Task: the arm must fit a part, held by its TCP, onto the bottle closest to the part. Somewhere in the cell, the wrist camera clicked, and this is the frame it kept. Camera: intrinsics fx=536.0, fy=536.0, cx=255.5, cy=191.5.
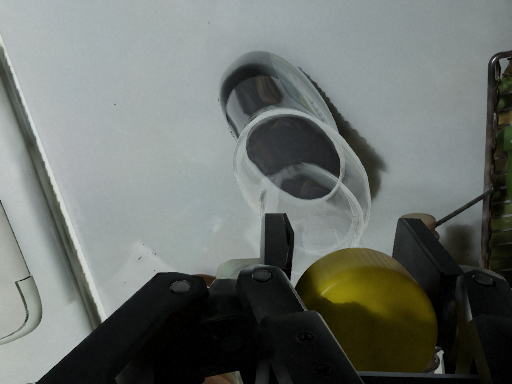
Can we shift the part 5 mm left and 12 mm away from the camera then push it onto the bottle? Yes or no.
No. Swing the part's tail end 3.8° left and 12.7° away from the camera, pivoting on its leading end. Then make that move, and push it straight on.
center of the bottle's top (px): x=329, y=285
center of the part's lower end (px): x=354, y=309
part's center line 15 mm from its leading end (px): x=367, y=334
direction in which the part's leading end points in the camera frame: [-0.03, -0.18, 0.98]
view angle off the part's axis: 25.4°
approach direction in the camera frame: [-0.04, -0.40, 0.92]

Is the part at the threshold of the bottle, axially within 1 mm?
no
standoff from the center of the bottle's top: 31 mm
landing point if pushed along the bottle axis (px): x=334, y=252
